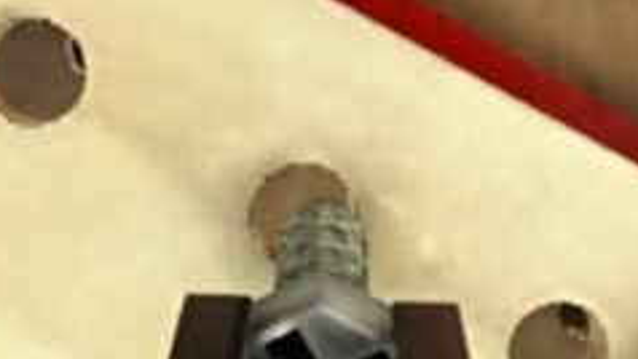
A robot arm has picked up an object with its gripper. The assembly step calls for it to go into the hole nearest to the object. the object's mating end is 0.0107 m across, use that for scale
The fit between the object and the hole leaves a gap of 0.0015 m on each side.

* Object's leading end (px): (323, 220)
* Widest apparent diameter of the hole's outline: 105 px
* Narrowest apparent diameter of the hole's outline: 101 px
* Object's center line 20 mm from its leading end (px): (321, 277)
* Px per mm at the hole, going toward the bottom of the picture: 7.4
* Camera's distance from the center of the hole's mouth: 18.4 cm
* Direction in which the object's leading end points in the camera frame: [0.02, -0.32, 0.95]
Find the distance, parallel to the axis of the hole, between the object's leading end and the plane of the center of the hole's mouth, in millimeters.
Can't tell exactly from nearly end-on: about 0 to 9 mm. A look from the side would settle it.
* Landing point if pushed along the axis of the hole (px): (321, 216)
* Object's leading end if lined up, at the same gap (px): (304, 219)
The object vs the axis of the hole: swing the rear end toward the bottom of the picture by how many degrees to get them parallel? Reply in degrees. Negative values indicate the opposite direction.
-11
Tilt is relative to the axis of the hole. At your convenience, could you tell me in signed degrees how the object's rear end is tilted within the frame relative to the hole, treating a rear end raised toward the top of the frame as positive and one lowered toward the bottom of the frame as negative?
-11°
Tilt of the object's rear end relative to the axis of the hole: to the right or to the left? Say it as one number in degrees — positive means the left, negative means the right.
4
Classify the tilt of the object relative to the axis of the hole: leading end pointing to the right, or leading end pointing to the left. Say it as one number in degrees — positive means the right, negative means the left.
4
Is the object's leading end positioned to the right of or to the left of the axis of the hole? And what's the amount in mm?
2 mm right
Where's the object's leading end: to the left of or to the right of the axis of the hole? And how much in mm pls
2 mm right
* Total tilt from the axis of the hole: 12 deg
